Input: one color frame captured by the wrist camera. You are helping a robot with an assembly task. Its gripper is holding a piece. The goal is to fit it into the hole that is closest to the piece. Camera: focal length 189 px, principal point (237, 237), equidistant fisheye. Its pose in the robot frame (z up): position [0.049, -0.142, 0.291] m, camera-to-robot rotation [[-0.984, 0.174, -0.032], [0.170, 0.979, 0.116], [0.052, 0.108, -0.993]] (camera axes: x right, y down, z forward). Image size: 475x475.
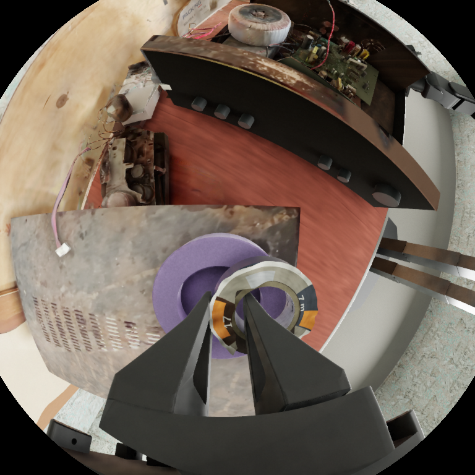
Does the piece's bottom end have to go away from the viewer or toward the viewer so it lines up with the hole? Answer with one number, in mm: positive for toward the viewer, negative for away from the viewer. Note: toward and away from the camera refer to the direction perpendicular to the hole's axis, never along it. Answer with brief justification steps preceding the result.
Leading end at (260, 302), hole at (219, 307)
Gap along the axis ≈ 12.6 mm
Pushed straight in, it lands at (257, 294)
Its miss has a component of 8.5 px toward the viewer
Scale that way ≈ 1.25 px/mm
Offset = 8.5 / 1.25 = 6.8 mm
So: -6.8
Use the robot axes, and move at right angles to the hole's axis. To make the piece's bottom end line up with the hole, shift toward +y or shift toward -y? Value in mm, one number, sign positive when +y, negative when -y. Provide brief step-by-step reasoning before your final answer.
Move to the right ≈ -27.8 mm, along [-1.00, 0.05, 0.00]
Move away from the viewer ≈ 6.8 mm, along [0.05, 1.00, 0.00]
y: -27.8 × 0.05 + 6.8 × 1.0 = 5.4 mm
So: 5.4
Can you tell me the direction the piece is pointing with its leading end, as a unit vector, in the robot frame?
[-0.01, 0.02, -1.00]
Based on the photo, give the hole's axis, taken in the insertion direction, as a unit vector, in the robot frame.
[0.00, 0.00, -1.00]
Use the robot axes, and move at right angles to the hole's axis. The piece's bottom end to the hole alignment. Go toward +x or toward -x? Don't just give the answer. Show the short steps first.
Move to the right ≈ -27.8 mm, along [-1.00, 0.05, 0.00]
Move away from the viewer ≈ 6.8 mm, along [0.05, 1.00, 0.00]
x: -27.8 × -1.0 + 6.8 × 0.05 = 28.1 mm
So: +x
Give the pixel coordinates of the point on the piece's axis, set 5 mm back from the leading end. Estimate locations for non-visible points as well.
(261, 305)
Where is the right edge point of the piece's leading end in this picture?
(305, 293)
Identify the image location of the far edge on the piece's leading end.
(263, 339)
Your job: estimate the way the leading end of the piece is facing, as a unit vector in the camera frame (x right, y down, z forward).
[-0.04, -0.09, 1.00]
